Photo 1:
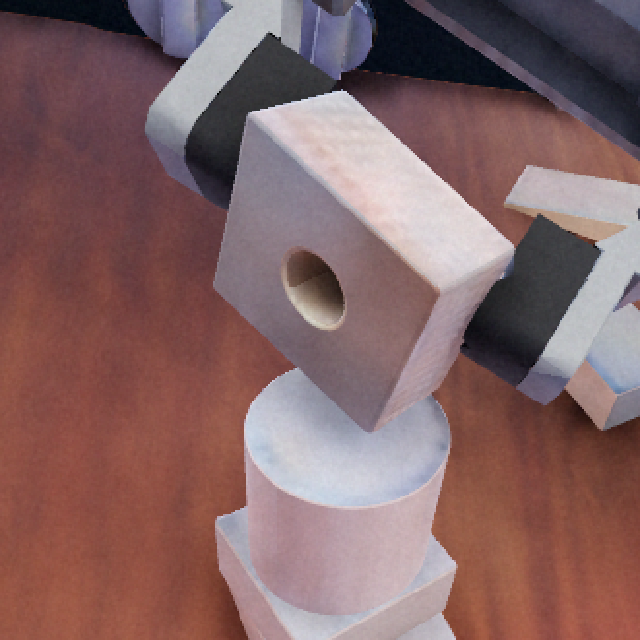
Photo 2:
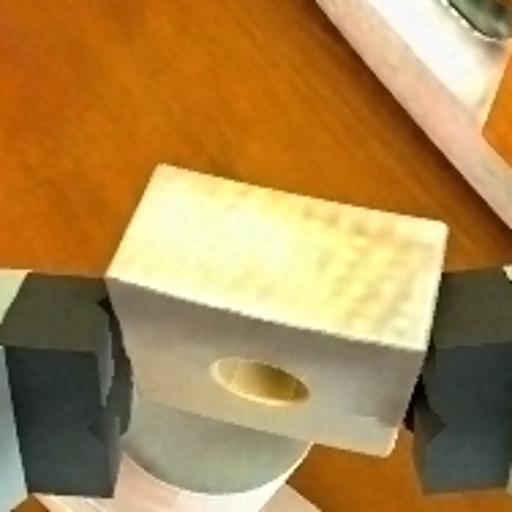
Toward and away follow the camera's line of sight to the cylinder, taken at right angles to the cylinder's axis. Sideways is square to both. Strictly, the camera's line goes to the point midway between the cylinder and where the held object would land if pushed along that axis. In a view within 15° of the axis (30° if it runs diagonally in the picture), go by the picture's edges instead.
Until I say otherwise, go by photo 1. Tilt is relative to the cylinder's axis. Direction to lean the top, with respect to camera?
Away from the camera.
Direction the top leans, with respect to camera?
Toward the camera.
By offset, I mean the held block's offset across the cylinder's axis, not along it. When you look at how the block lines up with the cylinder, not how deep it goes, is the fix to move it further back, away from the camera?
No
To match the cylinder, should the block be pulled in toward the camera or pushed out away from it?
Pulled in
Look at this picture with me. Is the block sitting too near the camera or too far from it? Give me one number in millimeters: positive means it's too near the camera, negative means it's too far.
-4.8 mm
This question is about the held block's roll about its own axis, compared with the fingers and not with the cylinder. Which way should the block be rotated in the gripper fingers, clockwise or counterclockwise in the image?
Counterclockwise
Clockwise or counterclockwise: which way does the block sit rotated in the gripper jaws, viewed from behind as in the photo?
Clockwise
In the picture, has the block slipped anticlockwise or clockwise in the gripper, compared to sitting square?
clockwise
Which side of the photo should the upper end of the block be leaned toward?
The left.
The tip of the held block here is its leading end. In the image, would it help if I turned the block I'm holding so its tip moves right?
Yes
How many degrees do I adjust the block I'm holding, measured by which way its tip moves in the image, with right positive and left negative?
11°
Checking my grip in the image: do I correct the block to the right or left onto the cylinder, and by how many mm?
Right, 3.9 mm
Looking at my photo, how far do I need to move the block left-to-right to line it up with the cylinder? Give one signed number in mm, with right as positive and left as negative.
+3.9 mm
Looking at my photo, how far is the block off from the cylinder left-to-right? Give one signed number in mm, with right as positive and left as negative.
-3.9 mm
